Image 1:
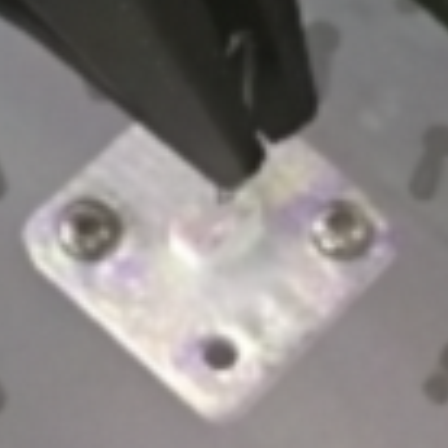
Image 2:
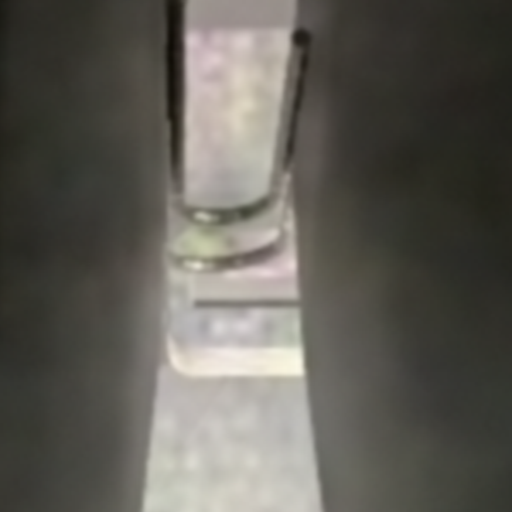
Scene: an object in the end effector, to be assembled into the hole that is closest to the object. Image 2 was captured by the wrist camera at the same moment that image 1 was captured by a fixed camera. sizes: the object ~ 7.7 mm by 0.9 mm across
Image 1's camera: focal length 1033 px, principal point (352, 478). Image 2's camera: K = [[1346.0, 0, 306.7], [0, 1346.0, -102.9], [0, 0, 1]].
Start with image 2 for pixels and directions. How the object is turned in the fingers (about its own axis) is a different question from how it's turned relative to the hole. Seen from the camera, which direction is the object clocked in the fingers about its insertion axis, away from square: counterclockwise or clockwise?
counterclockwise
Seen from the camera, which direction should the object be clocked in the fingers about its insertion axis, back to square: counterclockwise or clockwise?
clockwise
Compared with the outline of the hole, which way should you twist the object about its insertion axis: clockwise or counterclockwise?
Twist it clockwise.
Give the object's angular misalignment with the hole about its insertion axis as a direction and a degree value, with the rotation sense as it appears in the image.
anticlockwise 6 deg
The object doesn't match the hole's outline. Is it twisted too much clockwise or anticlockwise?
anticlockwise
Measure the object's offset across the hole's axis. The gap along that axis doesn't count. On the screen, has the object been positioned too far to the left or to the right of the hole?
It has been positioned too far to the left.
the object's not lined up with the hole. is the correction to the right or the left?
to the right
